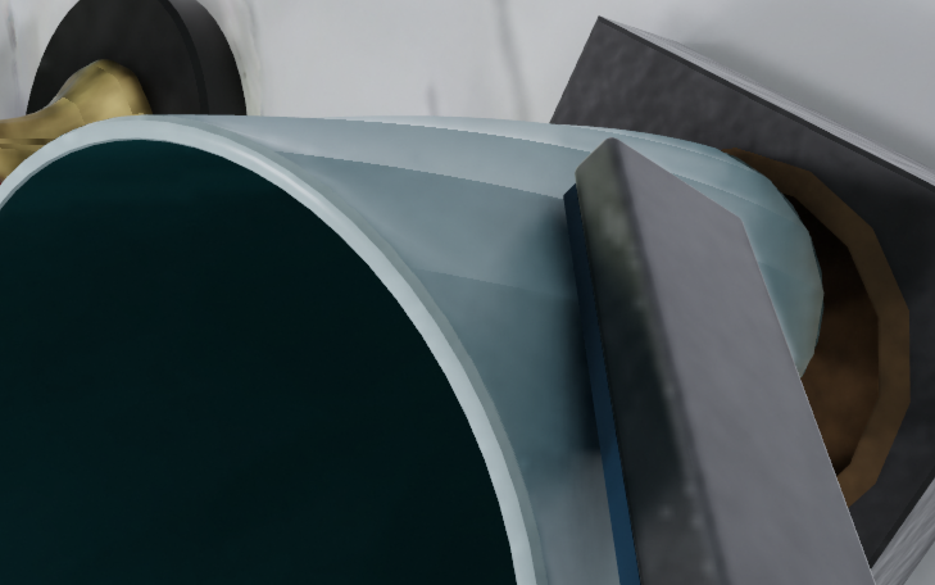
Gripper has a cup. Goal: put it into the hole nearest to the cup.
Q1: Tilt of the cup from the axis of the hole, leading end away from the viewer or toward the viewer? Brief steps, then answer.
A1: Leading end at (668, 292)
50 mm back along its center line: (544, 354)
If it were straight, that would be at (504, 289)
The difference has a component of 32.1 px toward the viewer
At about 4.97 px/mm, that's 32.1 / 4.97 = 6.5 mm
Its rear end leans asin(6.5 / 50) = 7° that way, so its leading end points away from the viewer
Answer: away
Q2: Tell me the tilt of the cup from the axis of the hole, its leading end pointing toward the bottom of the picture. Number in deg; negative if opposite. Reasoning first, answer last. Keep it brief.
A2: Leading end at (668, 292)
50 mm back along its center line: (544, 354)
If it were straight, that would be at (504, 289)
The difference has a component of 65.7 px toward the bottom of the picture
At about 6.3 px/mm, that's 65.7 / 6.3 = 10.4 mm
Its rear end leans asin(10.4 / 50) = 12° that way, so its leading end points toward the top of the picture
Answer: -12
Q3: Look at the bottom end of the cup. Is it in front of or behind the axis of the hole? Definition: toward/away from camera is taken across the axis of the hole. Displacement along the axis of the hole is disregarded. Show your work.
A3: Leading end at (668, 292), hole at (701, 352)
Gap along the axis ≈ 7.3 mm
Pushed straight in, it lands at (687, 292)
Its miss has a component of 12.0 px away from the viewer
Scale that way ≈ 4.55 px/mm
Offset = 12.0 / 4.55 = 2.6 mm
Answer: behind
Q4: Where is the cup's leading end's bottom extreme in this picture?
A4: (684, 438)
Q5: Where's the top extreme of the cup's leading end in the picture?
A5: (651, 140)
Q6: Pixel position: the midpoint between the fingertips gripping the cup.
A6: (410, 426)
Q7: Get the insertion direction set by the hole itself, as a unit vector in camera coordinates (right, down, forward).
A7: [0.70, -0.01, 0.72]
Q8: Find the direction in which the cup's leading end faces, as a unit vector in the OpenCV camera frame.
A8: [0.58, -0.21, 0.79]
